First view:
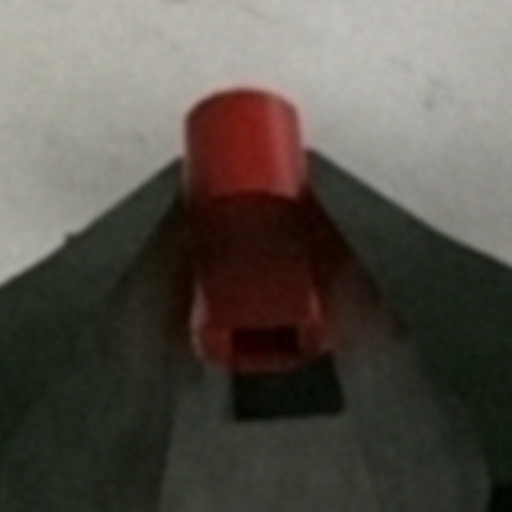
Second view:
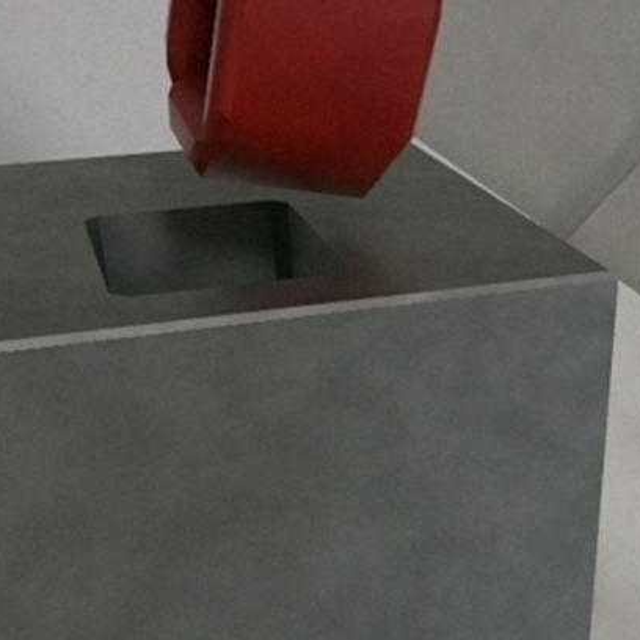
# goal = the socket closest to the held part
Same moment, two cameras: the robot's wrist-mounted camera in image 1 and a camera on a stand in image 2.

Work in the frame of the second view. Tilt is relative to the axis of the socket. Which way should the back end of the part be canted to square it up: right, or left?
It should be canted left.

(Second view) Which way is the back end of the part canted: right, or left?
It's canted right.

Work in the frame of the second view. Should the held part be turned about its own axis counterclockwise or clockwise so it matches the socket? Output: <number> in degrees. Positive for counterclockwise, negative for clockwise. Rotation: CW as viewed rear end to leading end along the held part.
-1.8

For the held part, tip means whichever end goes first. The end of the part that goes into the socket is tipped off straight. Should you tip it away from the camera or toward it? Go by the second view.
toward

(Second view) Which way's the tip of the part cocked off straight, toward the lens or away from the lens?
Away

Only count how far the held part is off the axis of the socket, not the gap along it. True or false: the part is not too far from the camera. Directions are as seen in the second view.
False

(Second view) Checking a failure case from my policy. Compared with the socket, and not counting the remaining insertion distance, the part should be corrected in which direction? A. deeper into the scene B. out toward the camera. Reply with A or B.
B
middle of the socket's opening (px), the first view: [272, 368]
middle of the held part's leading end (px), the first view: [263, 330]
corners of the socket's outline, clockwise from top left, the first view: [200, 322], [337, 310], [347, 413], [206, 424]
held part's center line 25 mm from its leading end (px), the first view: [255, 264]
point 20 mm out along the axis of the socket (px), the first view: [253, 348]
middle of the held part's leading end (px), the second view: [271, 169]
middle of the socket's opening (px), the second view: [207, 242]
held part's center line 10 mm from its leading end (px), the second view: [291, 42]
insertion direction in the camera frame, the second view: [0.02, 0.84, 0.55]
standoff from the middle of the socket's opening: 5.4 mm
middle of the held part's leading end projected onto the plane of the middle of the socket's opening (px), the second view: [276, 235]
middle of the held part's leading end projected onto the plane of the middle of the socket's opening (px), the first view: [268, 335]

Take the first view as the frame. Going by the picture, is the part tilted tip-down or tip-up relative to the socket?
tip-down
